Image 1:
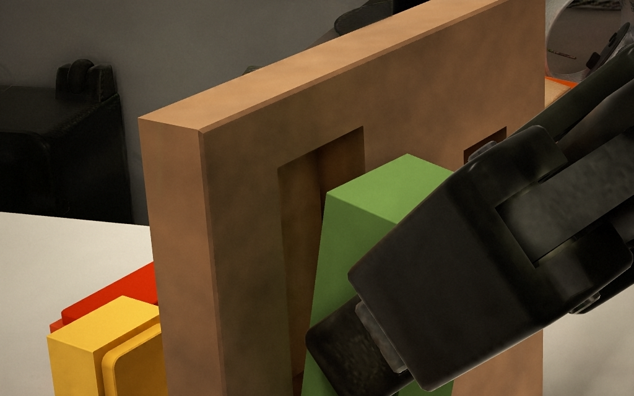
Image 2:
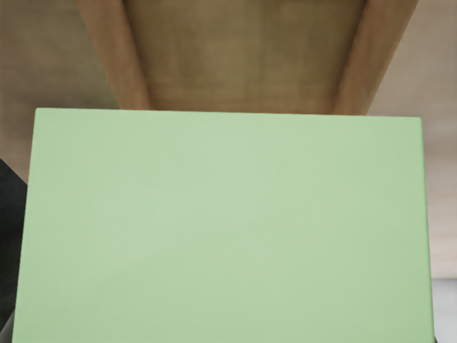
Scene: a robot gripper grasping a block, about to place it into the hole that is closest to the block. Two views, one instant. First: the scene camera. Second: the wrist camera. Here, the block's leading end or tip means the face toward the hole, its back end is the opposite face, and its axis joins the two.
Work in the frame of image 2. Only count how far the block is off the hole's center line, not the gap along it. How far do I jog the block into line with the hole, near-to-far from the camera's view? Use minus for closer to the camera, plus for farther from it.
-2.3 mm
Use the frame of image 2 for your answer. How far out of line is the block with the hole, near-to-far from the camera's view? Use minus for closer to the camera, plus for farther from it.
+2.3 mm
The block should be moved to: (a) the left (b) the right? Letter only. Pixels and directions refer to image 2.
b
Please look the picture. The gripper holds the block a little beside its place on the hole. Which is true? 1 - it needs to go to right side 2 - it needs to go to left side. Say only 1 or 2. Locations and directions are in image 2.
1
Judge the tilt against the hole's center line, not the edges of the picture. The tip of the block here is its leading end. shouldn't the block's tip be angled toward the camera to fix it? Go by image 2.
no
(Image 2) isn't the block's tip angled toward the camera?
yes
